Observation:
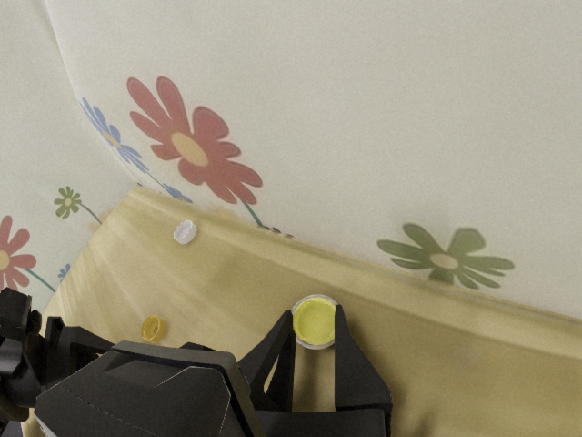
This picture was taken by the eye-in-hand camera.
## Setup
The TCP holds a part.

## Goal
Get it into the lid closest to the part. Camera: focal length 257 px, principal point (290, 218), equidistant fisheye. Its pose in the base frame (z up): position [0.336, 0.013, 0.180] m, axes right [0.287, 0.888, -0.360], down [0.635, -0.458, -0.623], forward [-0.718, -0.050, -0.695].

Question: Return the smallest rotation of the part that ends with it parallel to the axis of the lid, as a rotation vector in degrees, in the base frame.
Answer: [2, -7, 0]
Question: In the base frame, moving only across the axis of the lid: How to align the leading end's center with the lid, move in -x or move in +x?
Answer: -x
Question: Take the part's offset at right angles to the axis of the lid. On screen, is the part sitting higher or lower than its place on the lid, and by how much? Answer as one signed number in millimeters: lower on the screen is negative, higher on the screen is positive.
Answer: -6.8 mm
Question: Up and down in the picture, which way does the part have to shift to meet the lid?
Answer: Up
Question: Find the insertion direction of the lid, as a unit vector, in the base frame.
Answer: [0.00, 0.00, -1.00]
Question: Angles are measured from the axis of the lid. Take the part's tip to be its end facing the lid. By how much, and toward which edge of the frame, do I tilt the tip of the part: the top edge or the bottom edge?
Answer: 6° toward the bottom edge
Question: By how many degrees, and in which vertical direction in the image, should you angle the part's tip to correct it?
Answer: 6° down
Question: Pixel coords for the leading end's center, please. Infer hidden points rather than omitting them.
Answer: (318, 323)
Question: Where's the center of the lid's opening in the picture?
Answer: (314, 319)
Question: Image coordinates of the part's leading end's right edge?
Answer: (341, 320)
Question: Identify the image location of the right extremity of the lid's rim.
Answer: (340, 315)
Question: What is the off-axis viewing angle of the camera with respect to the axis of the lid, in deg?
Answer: 25°
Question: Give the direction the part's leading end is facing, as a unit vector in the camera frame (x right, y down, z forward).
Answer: [0.29, 0.55, 0.78]
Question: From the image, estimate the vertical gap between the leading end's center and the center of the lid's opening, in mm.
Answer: 10.4 mm
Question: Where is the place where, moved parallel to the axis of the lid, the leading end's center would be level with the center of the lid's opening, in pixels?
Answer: (322, 327)
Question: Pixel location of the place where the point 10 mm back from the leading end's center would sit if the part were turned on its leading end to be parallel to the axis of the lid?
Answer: (314, 318)
